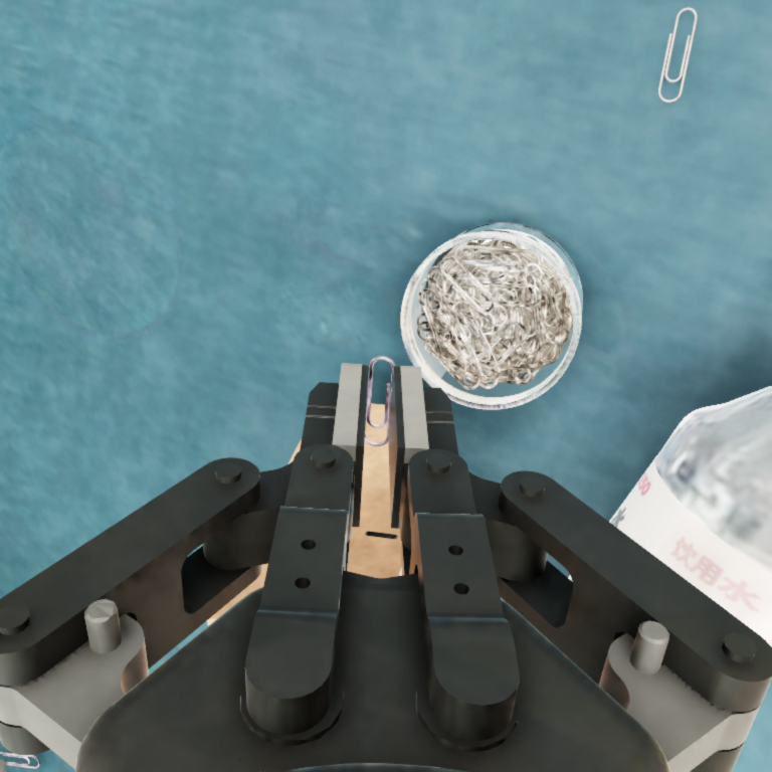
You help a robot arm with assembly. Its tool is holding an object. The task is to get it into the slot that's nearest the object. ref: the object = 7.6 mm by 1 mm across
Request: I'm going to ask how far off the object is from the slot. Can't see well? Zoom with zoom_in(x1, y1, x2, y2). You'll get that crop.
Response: zoom_in(290, 360, 520, 590)
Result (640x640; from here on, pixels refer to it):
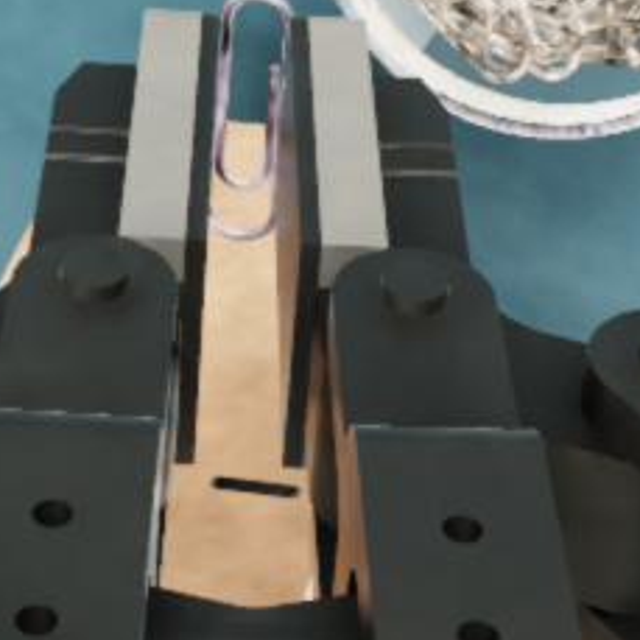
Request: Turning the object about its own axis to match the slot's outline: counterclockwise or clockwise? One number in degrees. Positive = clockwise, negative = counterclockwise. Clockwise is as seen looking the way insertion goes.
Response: +5
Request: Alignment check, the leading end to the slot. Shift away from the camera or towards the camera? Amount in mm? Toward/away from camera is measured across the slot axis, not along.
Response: Towards, 3 mm
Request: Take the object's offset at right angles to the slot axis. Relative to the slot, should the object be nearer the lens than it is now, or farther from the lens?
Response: Nearer
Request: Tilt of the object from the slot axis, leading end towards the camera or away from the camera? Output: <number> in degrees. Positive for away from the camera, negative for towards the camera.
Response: +5
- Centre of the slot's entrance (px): (255, 487)
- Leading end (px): (238, 238)
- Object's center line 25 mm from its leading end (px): (252, 25)
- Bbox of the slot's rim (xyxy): [215, 477, 295, 497]
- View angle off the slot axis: 47°
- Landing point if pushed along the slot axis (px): (252, 465)
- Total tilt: 7°
